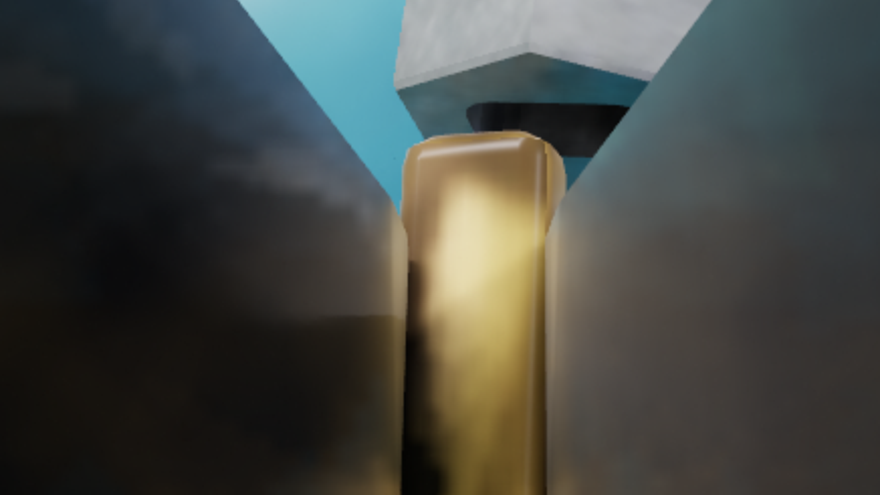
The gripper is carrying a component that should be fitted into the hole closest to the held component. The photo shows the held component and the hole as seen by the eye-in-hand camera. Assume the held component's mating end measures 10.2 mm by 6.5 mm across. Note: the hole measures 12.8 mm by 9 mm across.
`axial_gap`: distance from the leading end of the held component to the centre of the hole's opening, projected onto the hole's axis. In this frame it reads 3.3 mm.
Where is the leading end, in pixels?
(485, 144)

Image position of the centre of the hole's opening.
(562, 130)

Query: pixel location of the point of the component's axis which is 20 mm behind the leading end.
(475, 460)

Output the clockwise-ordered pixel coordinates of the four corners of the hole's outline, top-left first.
(457, 101), (647, 105), (663, 159), (485, 154)

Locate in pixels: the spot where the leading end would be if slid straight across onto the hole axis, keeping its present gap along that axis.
(558, 175)

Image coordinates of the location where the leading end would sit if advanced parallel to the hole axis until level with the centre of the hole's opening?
(490, 99)

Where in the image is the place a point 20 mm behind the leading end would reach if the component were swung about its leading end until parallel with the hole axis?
(448, 453)

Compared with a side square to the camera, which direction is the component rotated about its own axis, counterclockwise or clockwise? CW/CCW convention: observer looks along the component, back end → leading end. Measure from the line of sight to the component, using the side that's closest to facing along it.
Counterclockwise

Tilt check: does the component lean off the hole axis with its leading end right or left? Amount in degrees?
Left, 5 deg

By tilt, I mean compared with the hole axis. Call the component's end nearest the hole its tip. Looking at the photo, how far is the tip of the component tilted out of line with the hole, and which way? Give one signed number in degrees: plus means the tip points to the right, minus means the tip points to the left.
-5°

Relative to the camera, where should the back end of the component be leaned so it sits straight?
Toward the camera

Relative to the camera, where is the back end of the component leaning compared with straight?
Away from the camera

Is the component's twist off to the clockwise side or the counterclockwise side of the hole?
counterclockwise

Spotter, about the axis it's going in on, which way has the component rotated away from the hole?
Counterclockwise

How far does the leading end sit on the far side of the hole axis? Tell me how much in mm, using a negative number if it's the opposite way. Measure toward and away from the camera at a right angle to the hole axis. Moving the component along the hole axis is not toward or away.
-3.9

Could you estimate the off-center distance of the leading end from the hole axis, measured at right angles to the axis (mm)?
6.4 mm
